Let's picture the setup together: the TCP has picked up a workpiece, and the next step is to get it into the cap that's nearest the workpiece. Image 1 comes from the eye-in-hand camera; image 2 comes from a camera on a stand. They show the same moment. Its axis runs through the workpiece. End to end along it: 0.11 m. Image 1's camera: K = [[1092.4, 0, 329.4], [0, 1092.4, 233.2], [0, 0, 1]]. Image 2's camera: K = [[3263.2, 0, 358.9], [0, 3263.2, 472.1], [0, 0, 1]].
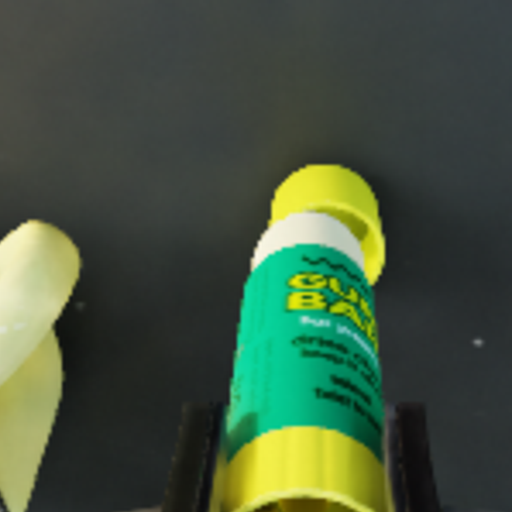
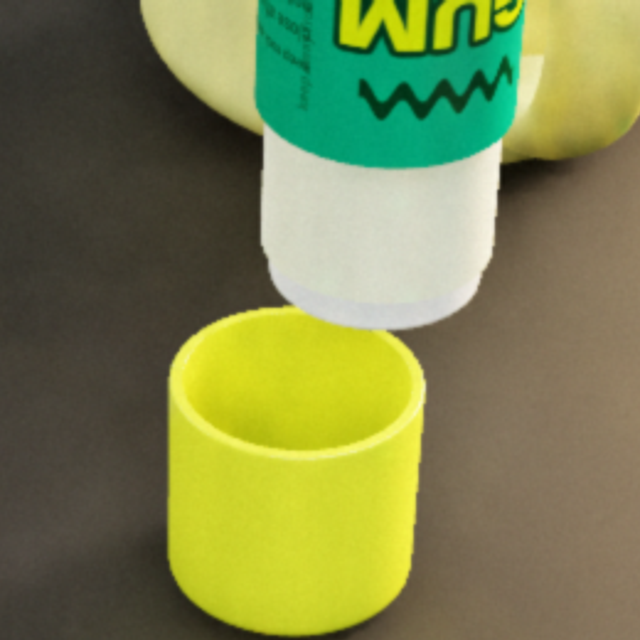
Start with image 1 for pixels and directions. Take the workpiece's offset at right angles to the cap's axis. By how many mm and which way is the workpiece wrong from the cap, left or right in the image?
4 mm left
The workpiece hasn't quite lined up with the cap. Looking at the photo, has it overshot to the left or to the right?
It has overshot to the left.
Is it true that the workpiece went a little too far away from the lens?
No
